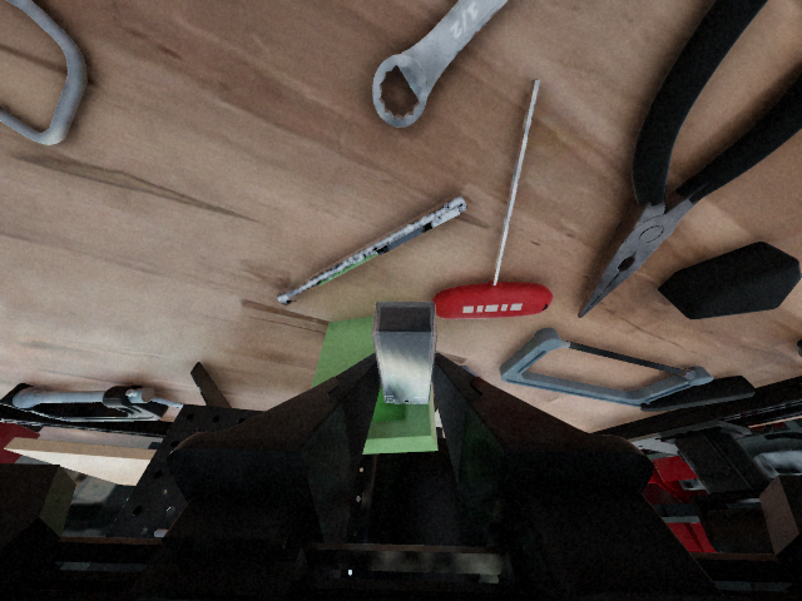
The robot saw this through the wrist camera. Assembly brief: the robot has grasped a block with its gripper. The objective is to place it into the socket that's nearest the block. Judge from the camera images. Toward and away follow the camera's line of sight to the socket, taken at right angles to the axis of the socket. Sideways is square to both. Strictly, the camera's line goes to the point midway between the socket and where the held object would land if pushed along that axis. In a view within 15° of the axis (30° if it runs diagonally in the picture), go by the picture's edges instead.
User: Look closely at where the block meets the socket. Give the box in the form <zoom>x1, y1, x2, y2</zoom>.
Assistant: <zoom>300, 280, 470, 450</zoom>
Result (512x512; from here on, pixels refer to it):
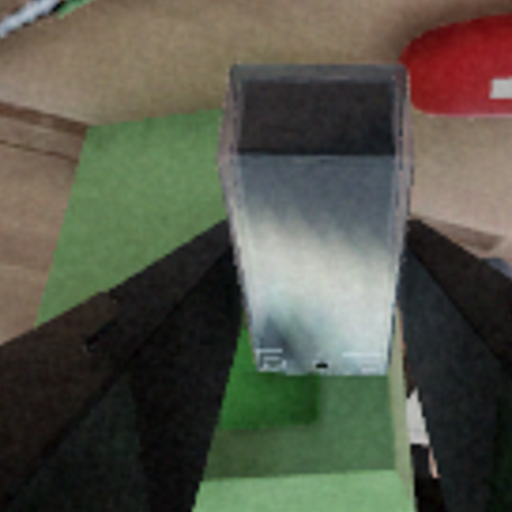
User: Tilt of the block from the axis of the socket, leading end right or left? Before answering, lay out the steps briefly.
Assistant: Leading end at [323, 330]
50 mm back along its center line: [318, 172]
If it were straight, that would be at [255, 184]
The difference has a component of 58.8 px right
At about 7.04 px/mm, that's 58.8 / 7.04 = 8.4 mm
Its rear end leans asin(8.4 / 50) = 10° that way, so its leading end points left
Answer: left
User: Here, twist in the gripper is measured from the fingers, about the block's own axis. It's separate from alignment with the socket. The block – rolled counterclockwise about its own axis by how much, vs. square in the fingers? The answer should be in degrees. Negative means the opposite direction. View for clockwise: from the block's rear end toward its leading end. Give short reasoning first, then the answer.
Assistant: Across its leading end, its midline runs from [259, 328] to [387, 331]
Square in the fingers, that would run from [259, 330] to [387, 330]
So it's rolled about 1° clockwise
Answer: -1
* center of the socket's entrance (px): [254, 375]
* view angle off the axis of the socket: 26 deg
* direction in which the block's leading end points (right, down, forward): [0.03, 0.71, 0.71]
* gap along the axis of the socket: 2.6 mm
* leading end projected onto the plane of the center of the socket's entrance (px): [325, 335]
